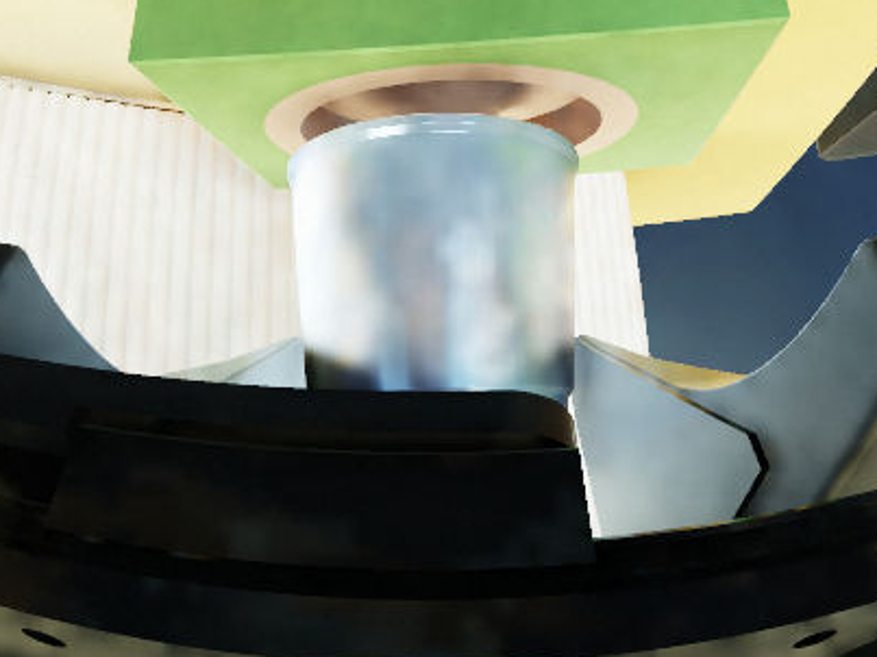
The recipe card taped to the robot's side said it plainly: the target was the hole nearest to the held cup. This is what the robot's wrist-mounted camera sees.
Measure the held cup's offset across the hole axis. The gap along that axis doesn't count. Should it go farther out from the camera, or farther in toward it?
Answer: Farther out from the camera, 4 mm.
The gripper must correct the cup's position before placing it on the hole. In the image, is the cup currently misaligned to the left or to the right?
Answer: To the left
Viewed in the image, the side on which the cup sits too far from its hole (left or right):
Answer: Left
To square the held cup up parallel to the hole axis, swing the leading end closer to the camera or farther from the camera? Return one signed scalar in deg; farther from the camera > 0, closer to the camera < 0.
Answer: -6
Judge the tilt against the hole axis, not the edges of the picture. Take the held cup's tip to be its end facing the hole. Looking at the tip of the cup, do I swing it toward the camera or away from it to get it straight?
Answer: Toward
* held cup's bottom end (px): [433, 171]
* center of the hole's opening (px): [451, 133]
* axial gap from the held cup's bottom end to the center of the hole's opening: 10 mm
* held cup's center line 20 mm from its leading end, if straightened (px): [434, 256]
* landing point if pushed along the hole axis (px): [432, 129]
